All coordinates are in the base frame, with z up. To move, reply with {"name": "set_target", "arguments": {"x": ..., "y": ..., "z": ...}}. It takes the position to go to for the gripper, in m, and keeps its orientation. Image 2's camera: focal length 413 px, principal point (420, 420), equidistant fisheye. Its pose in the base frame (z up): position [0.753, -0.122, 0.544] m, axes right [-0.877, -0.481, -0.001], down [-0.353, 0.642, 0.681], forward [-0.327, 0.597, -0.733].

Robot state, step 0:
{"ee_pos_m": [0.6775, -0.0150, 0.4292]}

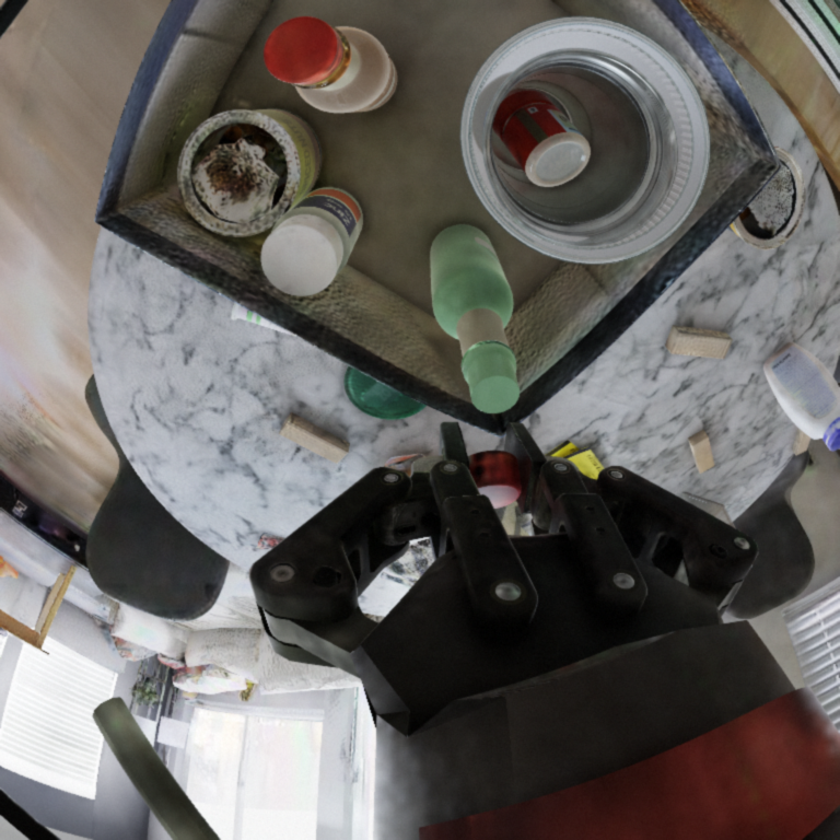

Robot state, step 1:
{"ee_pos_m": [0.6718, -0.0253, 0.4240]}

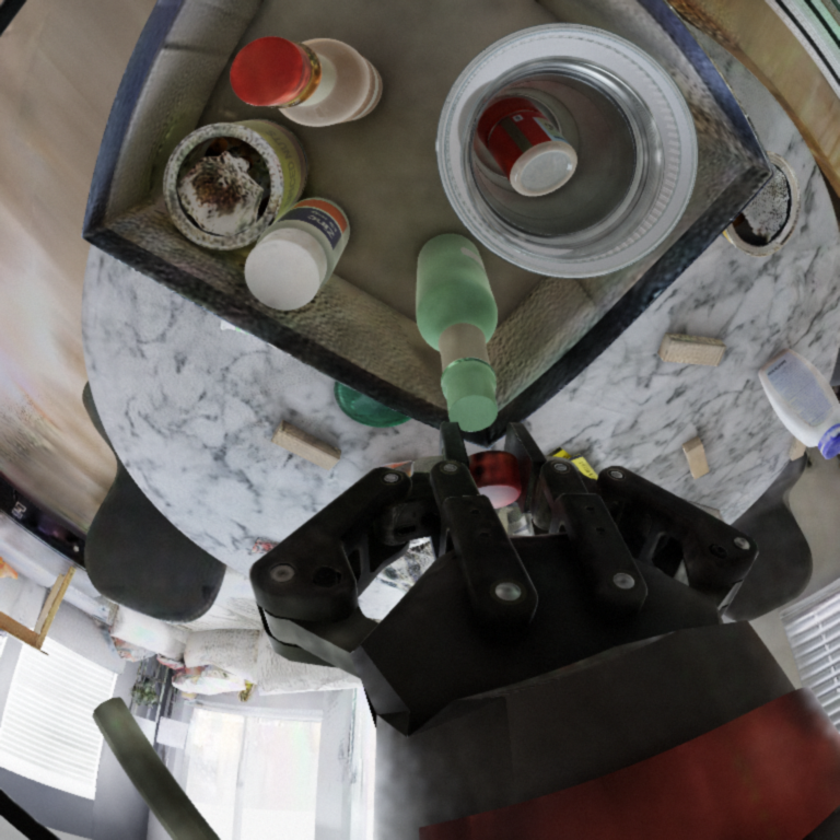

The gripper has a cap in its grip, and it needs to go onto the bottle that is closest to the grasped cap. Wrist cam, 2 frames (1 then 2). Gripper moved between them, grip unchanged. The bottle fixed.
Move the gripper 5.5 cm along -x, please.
{"name": "set_target", "arguments": {"x": 0.6168, "y": -0.0253, "z": 0.4240}}

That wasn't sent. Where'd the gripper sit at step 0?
[0.6775, -0.0150, 0.4292]

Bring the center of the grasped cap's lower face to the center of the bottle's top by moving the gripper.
{"name": "set_target", "arguments": {"x": 0.6737, "y": -0.0236, "z": 0.3936}}
